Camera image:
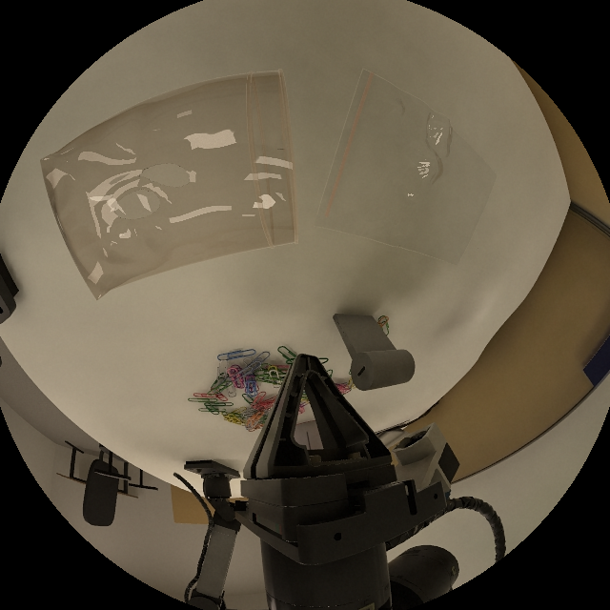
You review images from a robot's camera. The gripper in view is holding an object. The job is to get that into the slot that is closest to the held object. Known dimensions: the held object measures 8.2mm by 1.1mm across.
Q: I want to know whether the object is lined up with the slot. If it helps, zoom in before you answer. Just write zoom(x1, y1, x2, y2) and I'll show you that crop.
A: zoom(290, 320, 390, 420)
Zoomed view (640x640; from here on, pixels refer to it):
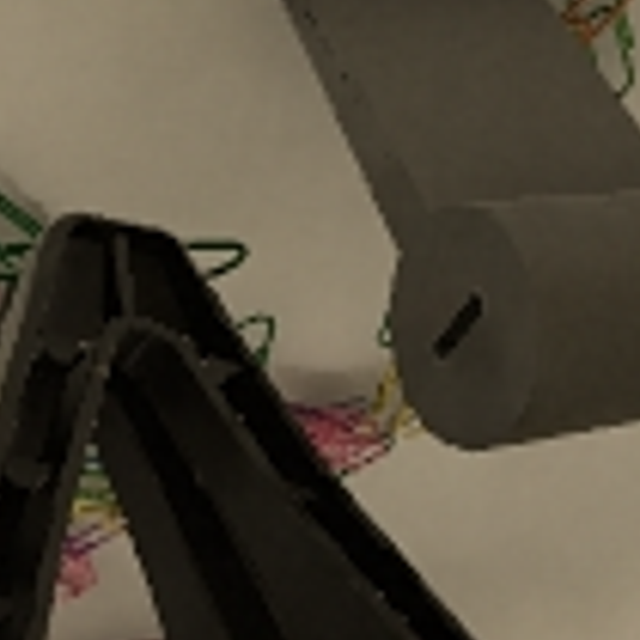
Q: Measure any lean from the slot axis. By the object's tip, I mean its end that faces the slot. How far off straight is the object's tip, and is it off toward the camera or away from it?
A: 8°, away from the camera
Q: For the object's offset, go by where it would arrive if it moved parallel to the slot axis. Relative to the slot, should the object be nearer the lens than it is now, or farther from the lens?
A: Nearer
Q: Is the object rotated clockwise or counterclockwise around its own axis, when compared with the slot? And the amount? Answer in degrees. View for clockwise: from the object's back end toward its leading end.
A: Unclear from this view: somewhere between 21 deg clockwise and 7 deg counterclockwise. I'd look again from closer, or from another side.
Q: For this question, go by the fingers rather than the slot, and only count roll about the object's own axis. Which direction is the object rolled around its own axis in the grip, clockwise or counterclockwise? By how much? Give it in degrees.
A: Hard to tell from this view: somewhere between 8 deg clockwise and 20 deg counterclockwise. I'd look again from closer, or from another side.
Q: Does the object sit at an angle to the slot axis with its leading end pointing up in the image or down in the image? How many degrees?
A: 0 deg
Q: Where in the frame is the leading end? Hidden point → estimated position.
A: [241, 260]
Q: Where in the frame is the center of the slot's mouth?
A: [458, 327]
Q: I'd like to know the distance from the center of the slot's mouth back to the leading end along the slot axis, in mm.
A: 10 mm
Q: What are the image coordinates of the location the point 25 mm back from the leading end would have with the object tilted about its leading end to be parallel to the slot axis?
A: [19, 267]
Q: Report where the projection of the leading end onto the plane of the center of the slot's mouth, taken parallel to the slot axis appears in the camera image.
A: [320, 256]
